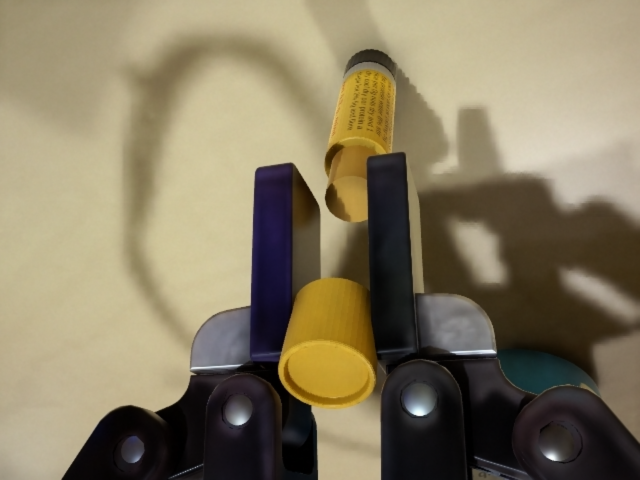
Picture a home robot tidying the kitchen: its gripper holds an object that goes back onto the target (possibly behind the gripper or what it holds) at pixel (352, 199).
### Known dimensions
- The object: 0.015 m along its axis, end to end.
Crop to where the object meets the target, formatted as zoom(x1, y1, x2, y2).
zoom(140, 120, 480, 460)
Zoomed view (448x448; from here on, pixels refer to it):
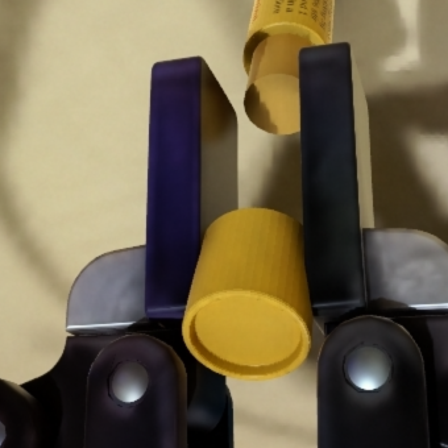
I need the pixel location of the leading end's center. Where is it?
(259, 251)
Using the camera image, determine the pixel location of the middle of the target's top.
(279, 105)
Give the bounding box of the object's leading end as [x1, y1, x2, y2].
[202, 206, 318, 293]
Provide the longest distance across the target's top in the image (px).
73 px
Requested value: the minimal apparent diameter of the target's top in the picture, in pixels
60 px
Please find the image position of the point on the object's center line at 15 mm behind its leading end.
(246, 337)
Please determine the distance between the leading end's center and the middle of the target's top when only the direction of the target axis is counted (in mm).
30.9 mm
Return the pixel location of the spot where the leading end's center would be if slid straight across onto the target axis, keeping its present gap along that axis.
(260, 237)
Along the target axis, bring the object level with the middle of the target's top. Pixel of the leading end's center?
(279, 117)
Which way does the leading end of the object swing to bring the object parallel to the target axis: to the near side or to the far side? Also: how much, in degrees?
near side, 1°
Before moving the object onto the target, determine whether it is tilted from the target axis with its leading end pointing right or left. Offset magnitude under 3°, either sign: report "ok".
ok
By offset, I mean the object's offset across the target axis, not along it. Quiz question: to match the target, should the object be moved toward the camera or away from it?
Toward it
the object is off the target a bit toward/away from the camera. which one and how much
away, 2.4 mm
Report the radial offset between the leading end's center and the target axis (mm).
2.4 mm
